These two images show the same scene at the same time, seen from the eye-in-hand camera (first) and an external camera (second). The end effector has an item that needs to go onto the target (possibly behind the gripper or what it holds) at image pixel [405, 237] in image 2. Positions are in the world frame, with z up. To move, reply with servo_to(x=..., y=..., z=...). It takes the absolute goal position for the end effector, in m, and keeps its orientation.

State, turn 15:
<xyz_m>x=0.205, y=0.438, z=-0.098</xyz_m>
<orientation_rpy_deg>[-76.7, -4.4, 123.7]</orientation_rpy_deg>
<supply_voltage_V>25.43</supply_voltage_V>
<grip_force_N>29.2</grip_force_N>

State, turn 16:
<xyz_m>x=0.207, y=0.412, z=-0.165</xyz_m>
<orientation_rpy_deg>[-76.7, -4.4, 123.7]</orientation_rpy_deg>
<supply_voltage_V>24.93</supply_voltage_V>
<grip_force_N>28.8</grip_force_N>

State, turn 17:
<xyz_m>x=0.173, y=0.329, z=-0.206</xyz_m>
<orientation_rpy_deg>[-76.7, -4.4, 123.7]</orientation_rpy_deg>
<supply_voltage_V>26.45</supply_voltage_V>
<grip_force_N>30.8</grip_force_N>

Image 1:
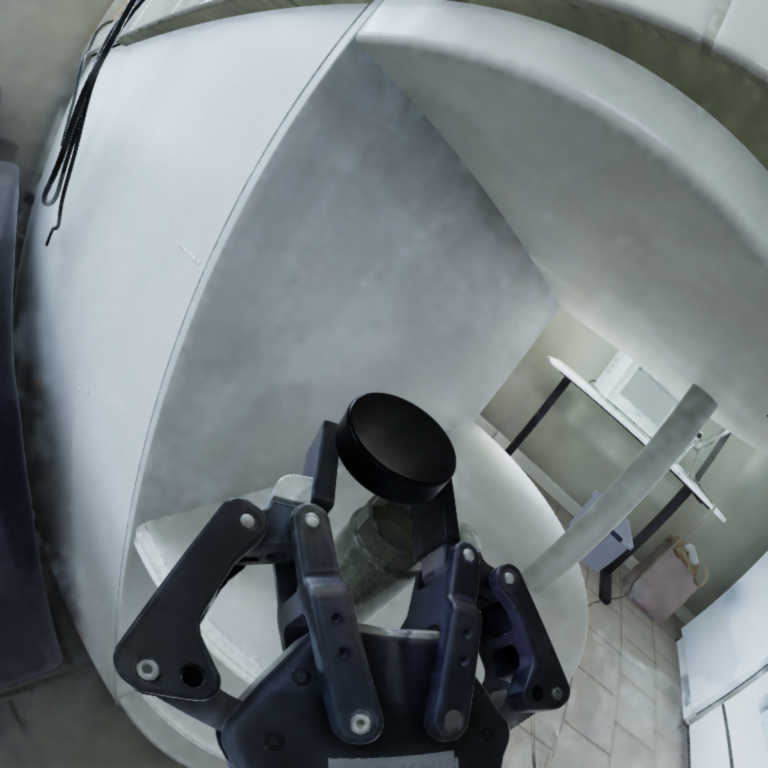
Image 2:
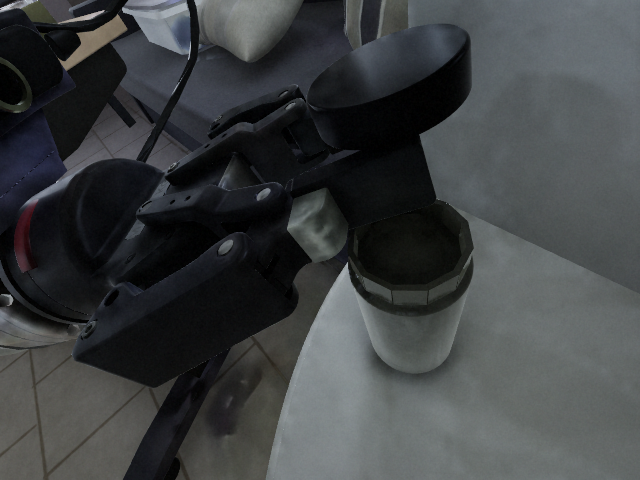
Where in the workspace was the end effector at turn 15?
x=0.205, y=0.438, z=-0.098

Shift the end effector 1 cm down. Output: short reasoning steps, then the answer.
Now at x=0.173, y=0.329, z=-0.206
Move by x=0.000, y=0.000, z=-0.010
x: 0.173 + 0.000 = 0.173
y: 0.329 + 0.000 = 0.329
z: -0.206 - 0.010 = -0.216
=> servo_to(x=0.173, y=0.329, z=-0.216)

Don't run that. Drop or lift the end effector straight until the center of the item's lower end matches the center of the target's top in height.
servo_to(x=0.173, y=0.329, z=-0.237)
